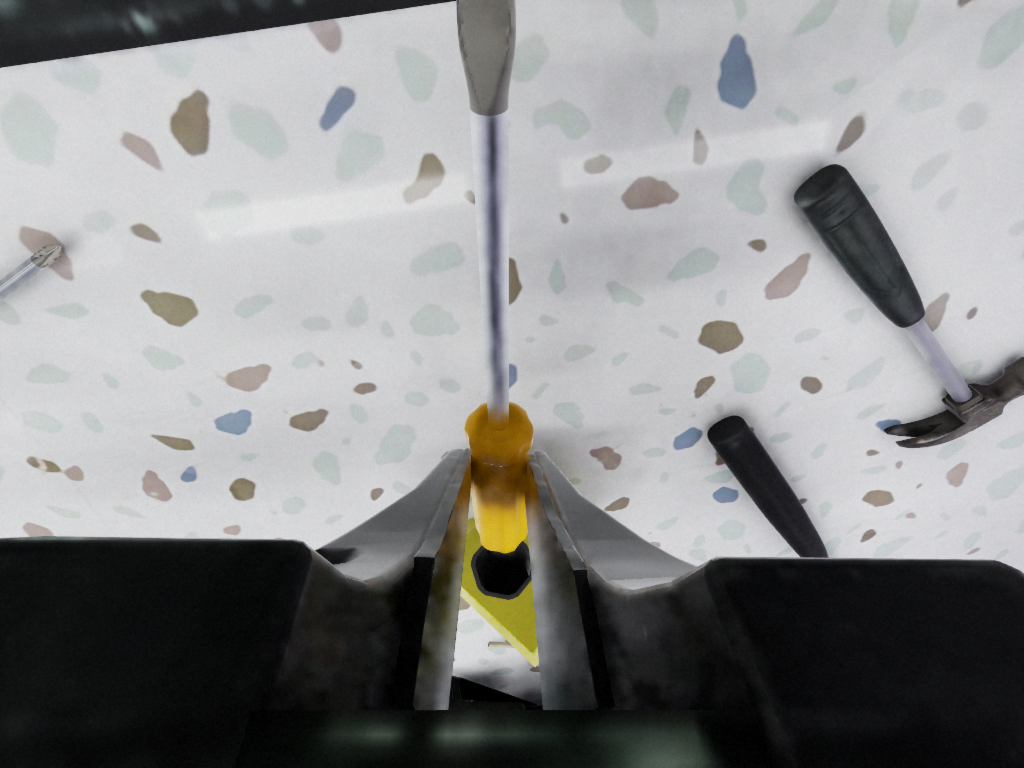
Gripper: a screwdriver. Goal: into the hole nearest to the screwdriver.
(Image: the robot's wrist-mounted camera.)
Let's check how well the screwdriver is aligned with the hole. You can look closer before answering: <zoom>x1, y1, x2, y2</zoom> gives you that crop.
<zoom>410, 430, 620, 640</zoom>
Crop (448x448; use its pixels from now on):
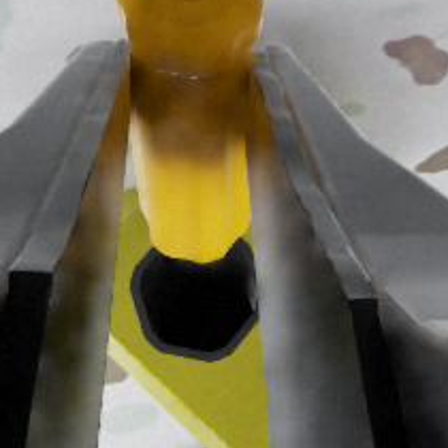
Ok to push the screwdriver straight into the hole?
No. Swing the screwdriver's back end 4° left and 3° toward the camera, pivoting on its leading end. Shift the screwdriver 2.8 mm left and 3.0 mm toward the camera. Then push it straight in.
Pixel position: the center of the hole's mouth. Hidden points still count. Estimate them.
(198, 290)
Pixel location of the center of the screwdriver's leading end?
(196, 213)
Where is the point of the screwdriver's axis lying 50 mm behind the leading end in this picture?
(192, 61)
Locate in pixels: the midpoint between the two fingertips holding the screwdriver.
(192, 18)
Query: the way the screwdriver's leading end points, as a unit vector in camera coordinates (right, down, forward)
[-0.01, 0.61, 0.79]
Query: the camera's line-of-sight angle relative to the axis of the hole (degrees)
15°
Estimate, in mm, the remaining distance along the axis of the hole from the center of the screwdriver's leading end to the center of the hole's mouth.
Unclear from nearly end-on: probably 21 to 44 mm. A side view would settle it.
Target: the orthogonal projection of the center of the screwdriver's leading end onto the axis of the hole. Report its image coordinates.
(183, 236)
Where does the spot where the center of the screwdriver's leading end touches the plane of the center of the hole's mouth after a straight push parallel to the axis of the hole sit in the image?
(208, 270)
